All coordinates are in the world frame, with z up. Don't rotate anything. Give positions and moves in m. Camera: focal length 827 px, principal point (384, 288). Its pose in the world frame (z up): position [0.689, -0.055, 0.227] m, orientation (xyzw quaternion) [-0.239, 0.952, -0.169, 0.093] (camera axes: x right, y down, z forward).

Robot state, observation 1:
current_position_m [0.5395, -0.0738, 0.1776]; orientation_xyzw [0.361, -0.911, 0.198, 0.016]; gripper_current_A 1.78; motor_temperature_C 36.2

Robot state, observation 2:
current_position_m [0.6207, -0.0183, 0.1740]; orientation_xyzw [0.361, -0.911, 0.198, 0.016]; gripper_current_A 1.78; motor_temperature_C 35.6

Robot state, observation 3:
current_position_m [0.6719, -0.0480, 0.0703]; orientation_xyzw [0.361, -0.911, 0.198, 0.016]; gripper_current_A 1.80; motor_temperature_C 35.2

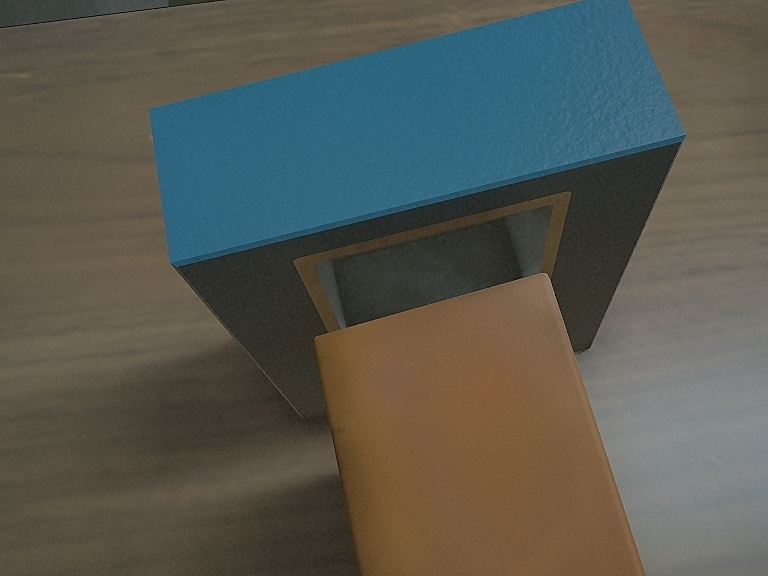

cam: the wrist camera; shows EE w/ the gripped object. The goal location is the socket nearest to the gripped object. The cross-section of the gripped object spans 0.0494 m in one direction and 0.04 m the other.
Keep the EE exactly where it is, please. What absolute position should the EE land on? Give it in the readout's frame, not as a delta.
[0.6719, -0.0480, 0.0703]
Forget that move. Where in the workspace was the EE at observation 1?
[0.5395, -0.0738, 0.1776]
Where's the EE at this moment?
[0.6719, -0.0480, 0.0703]
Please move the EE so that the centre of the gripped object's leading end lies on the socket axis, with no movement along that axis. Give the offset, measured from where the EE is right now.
[-0.0010, -0.0009, -0.0026]
